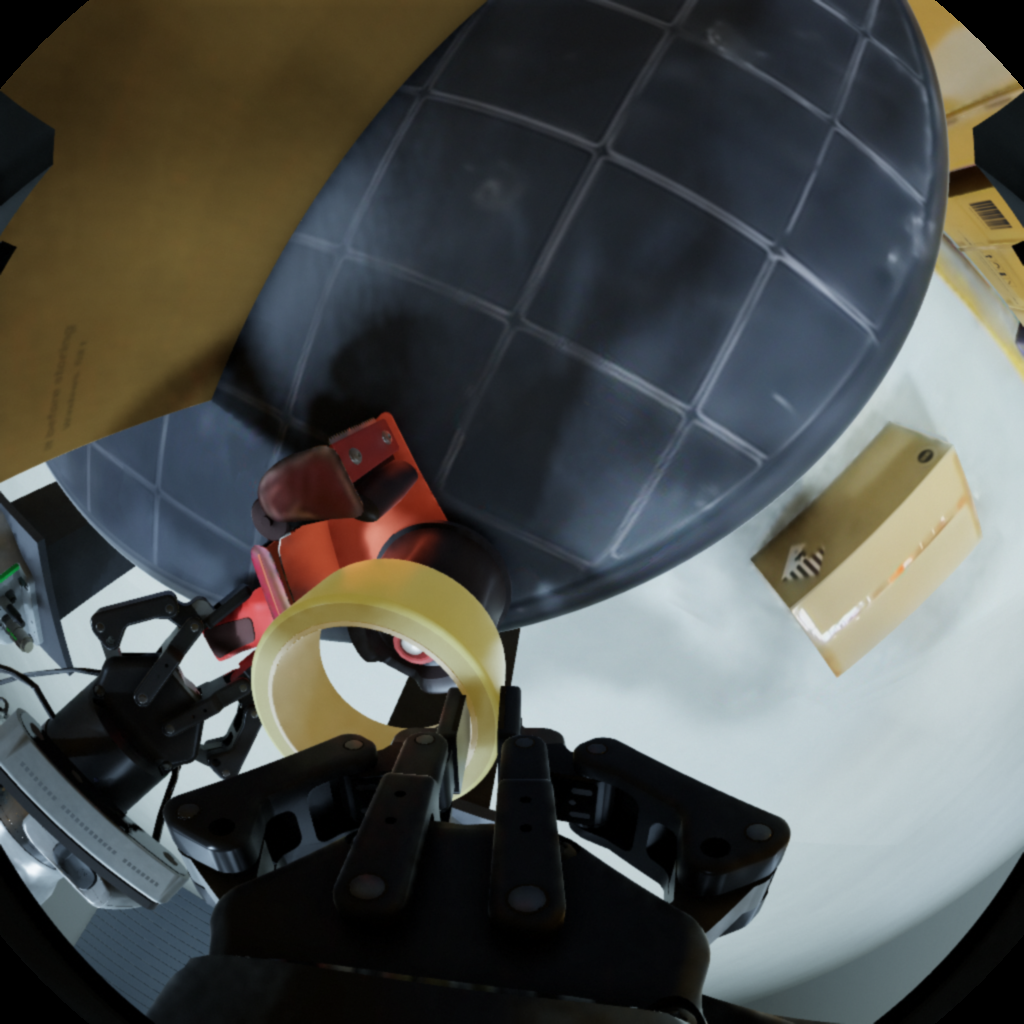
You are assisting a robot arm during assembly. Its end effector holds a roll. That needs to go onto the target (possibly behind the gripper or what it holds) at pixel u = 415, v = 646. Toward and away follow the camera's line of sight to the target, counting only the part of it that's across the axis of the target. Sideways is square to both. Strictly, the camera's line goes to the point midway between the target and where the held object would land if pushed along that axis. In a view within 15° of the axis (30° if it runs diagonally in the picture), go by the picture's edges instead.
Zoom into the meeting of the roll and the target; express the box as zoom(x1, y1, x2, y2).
zoom(290, 390, 650, 750)
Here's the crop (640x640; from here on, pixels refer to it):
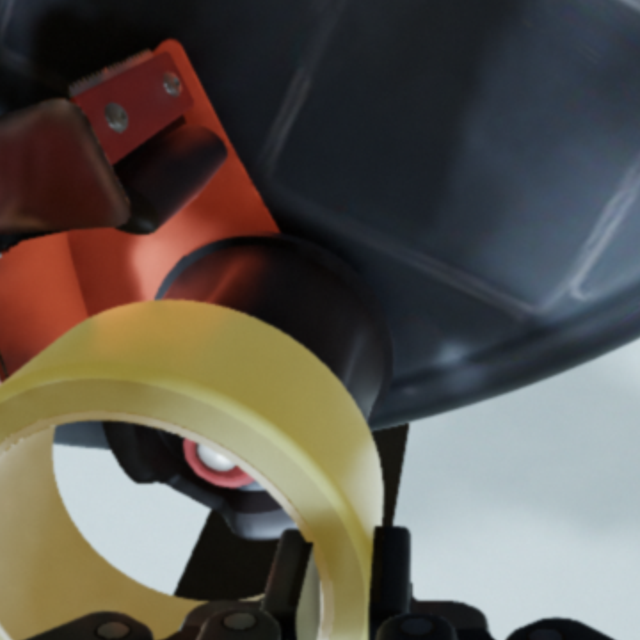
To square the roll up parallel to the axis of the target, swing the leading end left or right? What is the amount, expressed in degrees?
0°
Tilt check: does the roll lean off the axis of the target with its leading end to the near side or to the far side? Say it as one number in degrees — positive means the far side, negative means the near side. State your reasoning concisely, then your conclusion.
Leading end at [190, 481]
30 mm back along its center line: [160, 542]
If it were straight, that would be at [150, 561]
The difference has a component of 18.7 px to the near side
At about 2.72 px/mm, that's 18.7 / 2.72 = 6.9 mm
Its back end leans asin(6.9 / 30) = 13° that way, so its leading end points to the far side
So: +13
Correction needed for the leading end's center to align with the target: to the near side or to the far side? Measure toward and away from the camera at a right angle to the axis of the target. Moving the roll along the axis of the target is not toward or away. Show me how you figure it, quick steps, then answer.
Leading end at [190, 481], target at [222, 456]
Gap along the axis ≈ 11.6 mm
Pushed straight on, it lands at [204, 454]
Its miss has a component of 6.6 px to the far side
Scale that way ≈ 2.71 px/mm
Offset = 6.6 / 2.71 = 2.4 mm
So: Near side
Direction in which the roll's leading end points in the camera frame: [0.01, -0.16, 0.99]
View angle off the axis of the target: 42°
